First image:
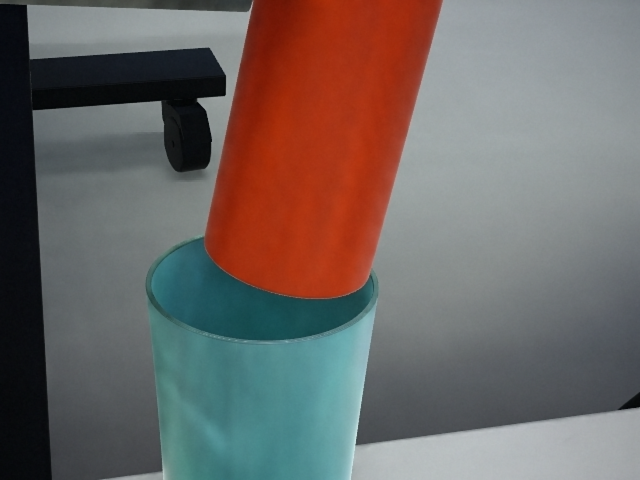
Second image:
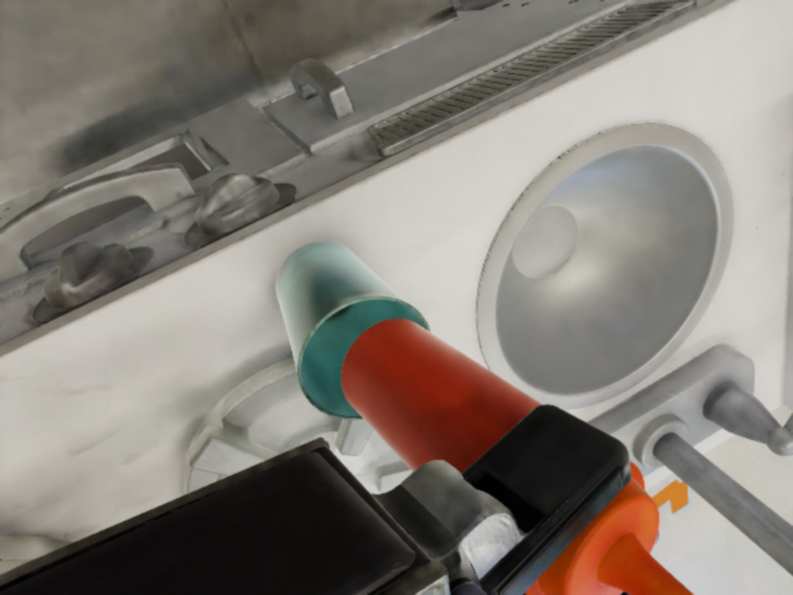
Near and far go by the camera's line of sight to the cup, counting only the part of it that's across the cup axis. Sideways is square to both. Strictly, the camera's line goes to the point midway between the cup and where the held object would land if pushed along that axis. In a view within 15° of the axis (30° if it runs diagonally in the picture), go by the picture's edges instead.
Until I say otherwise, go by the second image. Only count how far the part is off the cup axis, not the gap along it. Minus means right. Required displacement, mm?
4.3 mm
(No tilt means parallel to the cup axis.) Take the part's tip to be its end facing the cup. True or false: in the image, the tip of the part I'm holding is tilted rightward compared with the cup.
False
